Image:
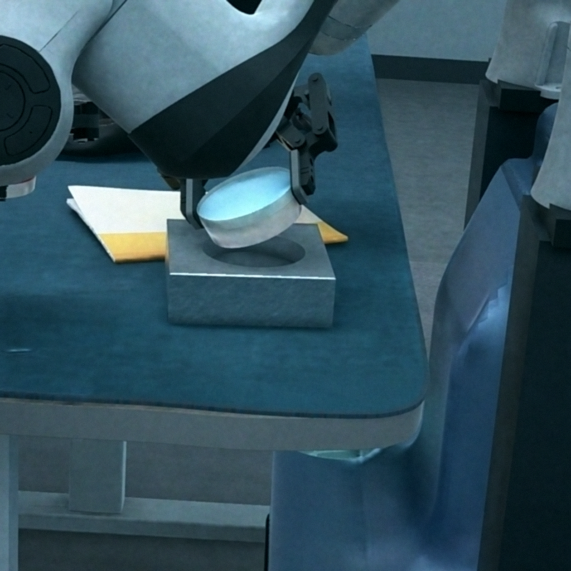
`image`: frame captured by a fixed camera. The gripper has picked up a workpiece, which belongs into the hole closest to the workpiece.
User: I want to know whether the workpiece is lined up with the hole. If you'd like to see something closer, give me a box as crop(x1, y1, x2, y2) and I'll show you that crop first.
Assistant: crop(170, 100, 360, 290)
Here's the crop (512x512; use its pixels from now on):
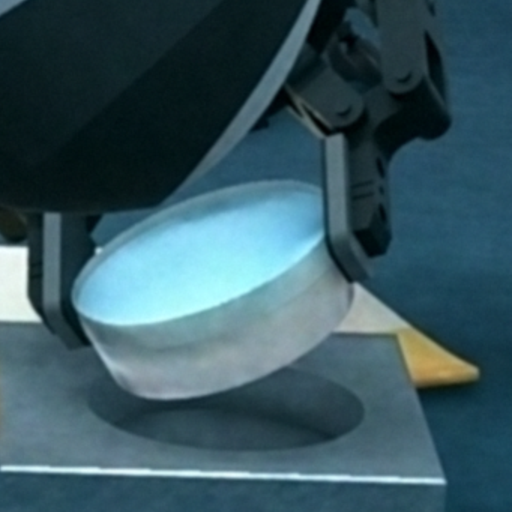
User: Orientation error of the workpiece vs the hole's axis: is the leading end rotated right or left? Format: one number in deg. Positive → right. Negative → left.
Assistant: 23
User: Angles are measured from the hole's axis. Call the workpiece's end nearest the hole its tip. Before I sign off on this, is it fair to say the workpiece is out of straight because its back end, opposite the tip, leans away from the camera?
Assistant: No
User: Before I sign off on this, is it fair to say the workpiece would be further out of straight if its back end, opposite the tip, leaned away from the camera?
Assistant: No
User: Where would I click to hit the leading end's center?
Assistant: (234, 331)
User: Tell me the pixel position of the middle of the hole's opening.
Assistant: (225, 403)
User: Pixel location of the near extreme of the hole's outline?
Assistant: (222, 450)
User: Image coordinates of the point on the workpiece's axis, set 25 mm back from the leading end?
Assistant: (204, 256)
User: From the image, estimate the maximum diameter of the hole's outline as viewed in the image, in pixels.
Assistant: 280 px
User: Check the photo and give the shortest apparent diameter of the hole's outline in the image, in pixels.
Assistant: 91 px
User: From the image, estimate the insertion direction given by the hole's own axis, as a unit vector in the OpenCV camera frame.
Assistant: [-0.06, 0.94, 0.35]
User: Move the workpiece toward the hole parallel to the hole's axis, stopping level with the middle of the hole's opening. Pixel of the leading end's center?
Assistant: (230, 404)
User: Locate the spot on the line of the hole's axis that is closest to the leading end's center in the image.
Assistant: (229, 331)
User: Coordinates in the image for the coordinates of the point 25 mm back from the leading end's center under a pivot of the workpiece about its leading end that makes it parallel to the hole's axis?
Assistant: (239, 247)
